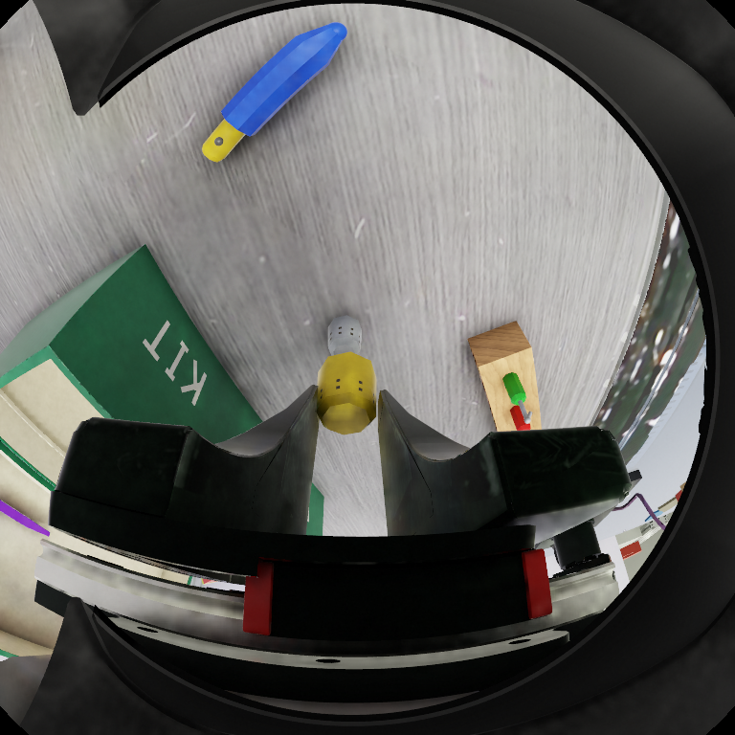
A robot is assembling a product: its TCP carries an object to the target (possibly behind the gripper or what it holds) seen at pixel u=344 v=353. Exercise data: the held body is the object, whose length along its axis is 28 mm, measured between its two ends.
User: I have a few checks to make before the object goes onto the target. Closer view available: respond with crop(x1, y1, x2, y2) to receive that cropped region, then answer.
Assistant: crop(250, 280, 410, 440)
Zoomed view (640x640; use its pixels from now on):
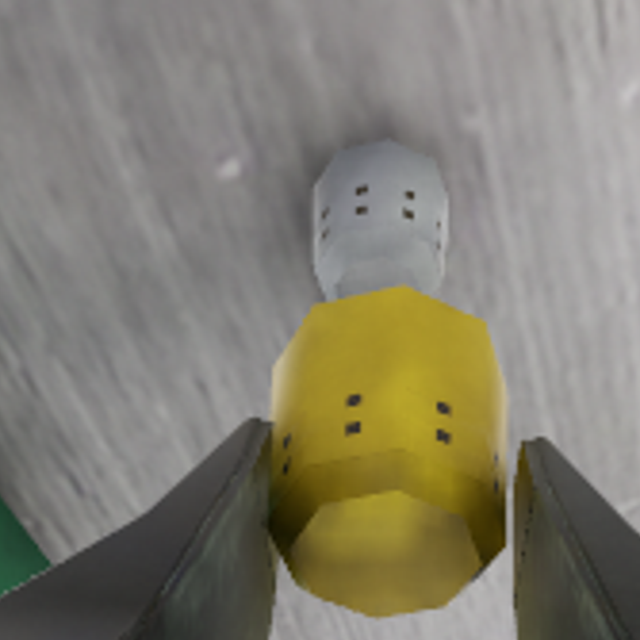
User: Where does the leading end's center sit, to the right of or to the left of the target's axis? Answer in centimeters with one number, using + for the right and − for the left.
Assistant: 0.2
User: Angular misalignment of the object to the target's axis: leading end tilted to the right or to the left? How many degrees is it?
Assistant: 0°
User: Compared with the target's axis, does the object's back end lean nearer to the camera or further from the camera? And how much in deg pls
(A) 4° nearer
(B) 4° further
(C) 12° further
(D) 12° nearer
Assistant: A
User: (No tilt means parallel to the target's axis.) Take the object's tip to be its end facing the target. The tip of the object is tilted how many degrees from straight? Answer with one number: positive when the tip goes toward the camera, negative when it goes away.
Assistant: -4°
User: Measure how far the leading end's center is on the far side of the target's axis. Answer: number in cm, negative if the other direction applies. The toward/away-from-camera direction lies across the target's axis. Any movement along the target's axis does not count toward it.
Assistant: -0.4
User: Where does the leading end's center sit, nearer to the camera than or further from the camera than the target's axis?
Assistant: nearer
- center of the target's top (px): [377, 291]
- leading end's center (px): [390, 376]
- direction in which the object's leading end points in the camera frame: [-0.03, -0.63, 0.77]
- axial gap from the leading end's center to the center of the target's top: 2.0 cm
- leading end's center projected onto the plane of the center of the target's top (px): [393, 266]
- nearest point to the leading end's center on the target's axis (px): [374, 402]
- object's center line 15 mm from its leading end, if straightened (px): [388, 473]
